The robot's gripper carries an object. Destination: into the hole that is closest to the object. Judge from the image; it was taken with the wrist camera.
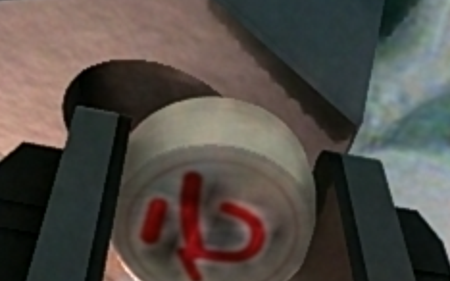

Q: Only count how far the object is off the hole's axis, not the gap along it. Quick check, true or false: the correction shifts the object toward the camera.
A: False
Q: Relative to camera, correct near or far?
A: Far
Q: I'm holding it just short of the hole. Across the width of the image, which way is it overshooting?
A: To the right.
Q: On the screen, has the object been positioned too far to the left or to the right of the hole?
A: It has been positioned too far to the right.
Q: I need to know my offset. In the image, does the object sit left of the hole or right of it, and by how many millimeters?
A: Right of it, 9.0 mm
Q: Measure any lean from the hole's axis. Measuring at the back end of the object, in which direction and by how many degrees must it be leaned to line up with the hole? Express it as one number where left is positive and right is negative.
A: +10°
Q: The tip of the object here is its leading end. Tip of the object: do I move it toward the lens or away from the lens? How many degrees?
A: Toward the lens, 16°
